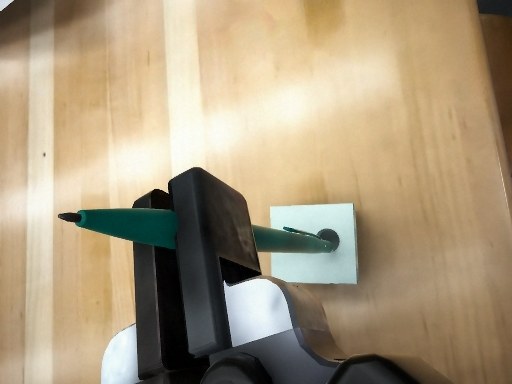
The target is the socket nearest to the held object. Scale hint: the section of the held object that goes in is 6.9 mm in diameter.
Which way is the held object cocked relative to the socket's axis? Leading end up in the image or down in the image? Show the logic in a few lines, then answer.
Leading end at (327, 246)
50 mm back along its center line: (292, 242)
If it were straight, that would be at (313, 248)
The difference has a component of 6.4 px up in the image
At about 2.7 px/mm, that's 6.4 / 2.7 = 2.4 mm
Its back end leans asin(2.4 / 50) = 3° that way, so its leading end points down in the image
Answer: down
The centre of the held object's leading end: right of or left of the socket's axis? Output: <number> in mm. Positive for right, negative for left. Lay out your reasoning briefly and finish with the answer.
Leading end at (327, 246), socket at (327, 240)
Gap along the axis ≈ 1.8 mm
Pushed straight in, it lands at (327, 246)
Its miss has a component of 0.5 px right
Scale that way ≈ 2.0 px/mm
Offset = 0.5 / 2.0 = 0.2 mm
Answer: 0.2
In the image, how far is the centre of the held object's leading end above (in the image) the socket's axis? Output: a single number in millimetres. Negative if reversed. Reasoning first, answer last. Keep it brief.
Leading end at (327, 246), socket at (327, 240)
Gap along the axis ≈ 1.8 mm
Pushed straight in, it lands at (327, 246)
Its miss has a component of 6.2 px down in the image
Scale that way ≈ 2.0 px/mm
Offset = 6.2 / 2.0 = 3.1 mm
Answer: -3.1
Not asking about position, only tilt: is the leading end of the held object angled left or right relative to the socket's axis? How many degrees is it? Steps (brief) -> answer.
Leading end at (327, 246)
50 mm back along its center line: (292, 242)
If it were straight, that would be at (313, 248)
The difference has a component of 21.6 px left
At about 2.65 px/mm, that's 21.6 / 2.65 = 8.2 mm
Its back end leans asin(8.2 / 50) = 9° that way, so its leading end points right
Answer: right, 9°
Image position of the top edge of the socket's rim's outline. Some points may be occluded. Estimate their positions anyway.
(326, 228)
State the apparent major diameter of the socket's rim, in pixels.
25 px
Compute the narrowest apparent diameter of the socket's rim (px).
24 px
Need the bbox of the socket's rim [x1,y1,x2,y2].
[314, 228, 339, 253]
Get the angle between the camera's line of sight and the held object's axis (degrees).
15°
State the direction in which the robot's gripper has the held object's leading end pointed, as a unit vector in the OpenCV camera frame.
[0.44, 0.17, 0.88]
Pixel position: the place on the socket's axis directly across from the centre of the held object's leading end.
(326, 240)
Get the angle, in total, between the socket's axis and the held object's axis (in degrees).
10°
